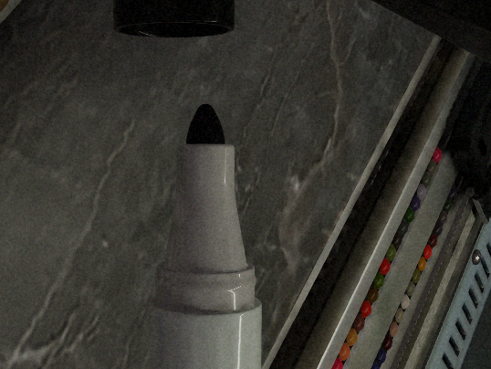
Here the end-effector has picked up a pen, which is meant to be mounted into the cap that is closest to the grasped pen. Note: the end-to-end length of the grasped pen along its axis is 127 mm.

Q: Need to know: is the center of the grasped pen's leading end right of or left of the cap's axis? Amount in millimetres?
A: 3.7 mm right
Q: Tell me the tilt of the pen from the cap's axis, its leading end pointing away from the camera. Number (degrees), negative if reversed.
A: 4
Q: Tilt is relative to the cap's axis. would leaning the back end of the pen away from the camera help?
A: yes
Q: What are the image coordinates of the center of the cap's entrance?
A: (173, 30)
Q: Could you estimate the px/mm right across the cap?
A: 8.6
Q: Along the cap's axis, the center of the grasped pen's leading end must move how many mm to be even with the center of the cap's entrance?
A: 8.4 mm
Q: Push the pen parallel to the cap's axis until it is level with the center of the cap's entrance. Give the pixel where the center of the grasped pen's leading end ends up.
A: (205, 30)
